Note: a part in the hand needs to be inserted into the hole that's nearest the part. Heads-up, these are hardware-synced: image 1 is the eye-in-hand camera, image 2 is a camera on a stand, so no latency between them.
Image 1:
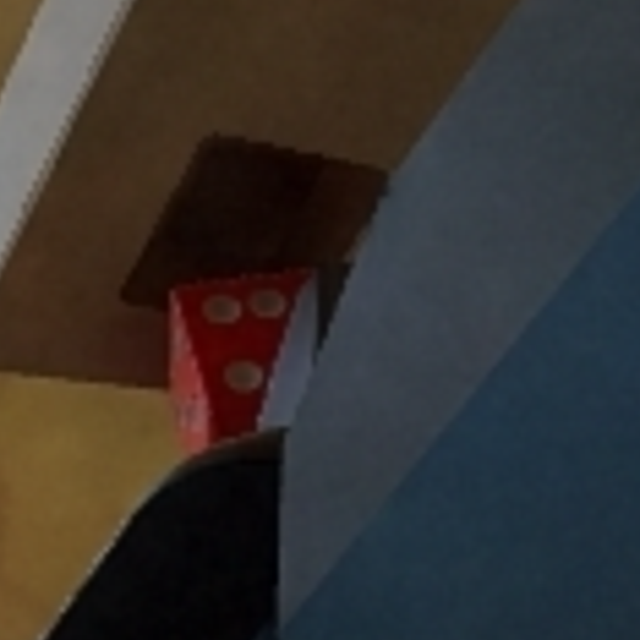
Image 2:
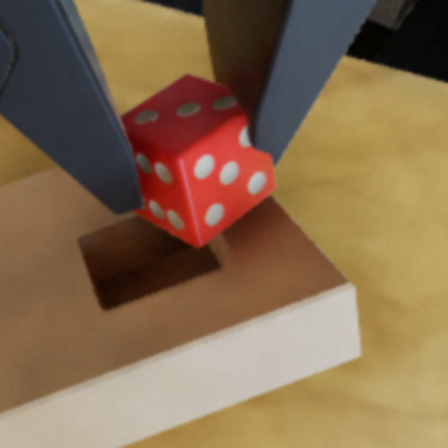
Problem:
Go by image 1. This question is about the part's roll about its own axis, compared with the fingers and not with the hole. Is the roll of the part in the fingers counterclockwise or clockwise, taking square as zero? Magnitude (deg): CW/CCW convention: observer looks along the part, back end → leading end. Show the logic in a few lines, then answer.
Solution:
Across its leading end, its midline runs from (169, 351) to (339, 324)
Square in the fingers, that would run from (179, 319) to (327, 354)
So it's rolled about 29° counterclockwise
Answer: 29° counterclockwise
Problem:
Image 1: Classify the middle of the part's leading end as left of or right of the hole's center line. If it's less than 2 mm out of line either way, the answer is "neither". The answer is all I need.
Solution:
Left
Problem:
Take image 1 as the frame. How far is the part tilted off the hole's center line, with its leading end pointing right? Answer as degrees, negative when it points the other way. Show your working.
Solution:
Leading end at (255, 337)
10 mm back along its center line: (283, 425)
If it were straight, that would be at (288, 426)
The difference has a component of 3.9 px left
At about 12.43 px/mm, that's 3.9 / 12.43 = 0.3 mm
Its back end leans asin(0.3 / 10) = 2° that way, so its leading end points right
Answer: 2
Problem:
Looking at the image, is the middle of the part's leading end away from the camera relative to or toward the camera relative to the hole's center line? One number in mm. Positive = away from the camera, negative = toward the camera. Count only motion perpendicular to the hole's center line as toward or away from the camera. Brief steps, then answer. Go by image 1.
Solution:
Image 1: leading end at (255, 337), hole at (255, 237)
Image 2: leading end at (202, 201), hole at (152, 248)
Let g be the gap along the axis, d the offset away from image 1's camera, and s the offset to the right in image 1
s ≈ -2.9 mm
In image 1 it looks 7.7 mm out along the axis: 0.73 g + 0.68 d + 0.01 s = 7.7
In image 2 it looks 8.3 mm across the axis (right is positive): 0.67 d - 0.74 s = 8.3
Solving: g = 2.0 mm, d = 9.2 mm
Answer: 9.2
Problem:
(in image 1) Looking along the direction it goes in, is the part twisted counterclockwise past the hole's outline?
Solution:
Yes.
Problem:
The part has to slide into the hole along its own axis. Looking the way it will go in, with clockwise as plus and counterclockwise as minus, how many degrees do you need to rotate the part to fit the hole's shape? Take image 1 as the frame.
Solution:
+24°
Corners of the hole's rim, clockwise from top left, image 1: (205, 132), (400, 166), (299, 331), (111, 307)
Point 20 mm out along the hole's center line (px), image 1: (325, 420)
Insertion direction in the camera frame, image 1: [-0.27, -0.75, 0.61]
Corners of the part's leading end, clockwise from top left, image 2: (126, 213), (205, 158), (281, 188), (199, 251)
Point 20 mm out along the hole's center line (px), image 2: (116, 120)
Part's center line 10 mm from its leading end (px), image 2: (189, 141)
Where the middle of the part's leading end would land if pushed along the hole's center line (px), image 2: (204, 212)
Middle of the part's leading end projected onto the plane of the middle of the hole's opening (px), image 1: (249, 320)
